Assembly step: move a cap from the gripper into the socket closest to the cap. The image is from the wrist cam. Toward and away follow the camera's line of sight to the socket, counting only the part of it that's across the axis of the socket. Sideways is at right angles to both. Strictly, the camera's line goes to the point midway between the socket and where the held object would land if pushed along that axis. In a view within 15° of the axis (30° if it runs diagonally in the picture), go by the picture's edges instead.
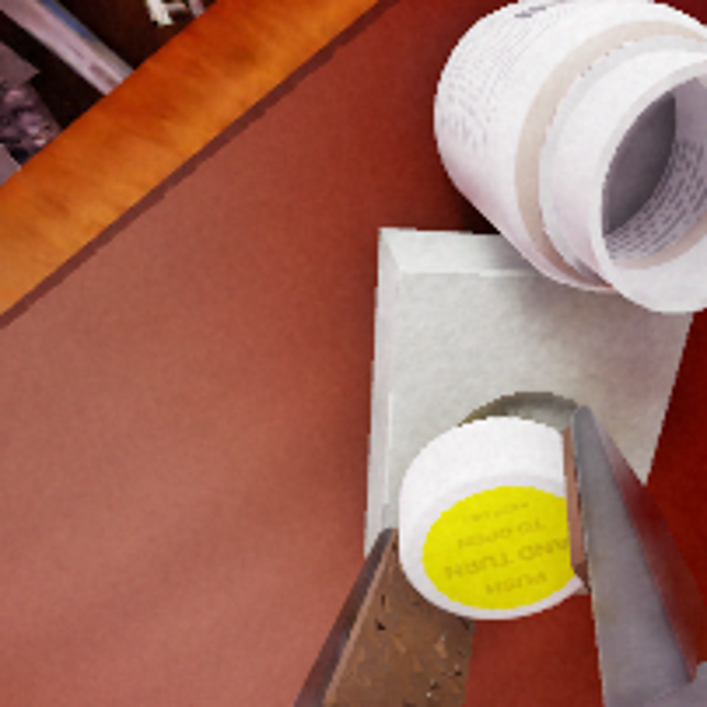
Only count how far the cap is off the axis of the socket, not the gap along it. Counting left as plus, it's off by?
7 mm

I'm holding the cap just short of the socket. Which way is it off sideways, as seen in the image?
Left.

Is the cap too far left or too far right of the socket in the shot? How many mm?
Left, 7 mm

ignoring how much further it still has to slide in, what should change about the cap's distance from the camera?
make it farther

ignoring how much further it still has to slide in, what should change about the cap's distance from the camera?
make it farther

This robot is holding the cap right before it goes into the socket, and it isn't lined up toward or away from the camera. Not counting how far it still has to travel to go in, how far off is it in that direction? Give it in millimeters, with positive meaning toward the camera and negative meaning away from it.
+11 mm

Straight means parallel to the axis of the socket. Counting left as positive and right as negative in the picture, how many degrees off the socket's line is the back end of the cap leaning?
10°

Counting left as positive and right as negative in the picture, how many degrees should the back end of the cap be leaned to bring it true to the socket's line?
-10°
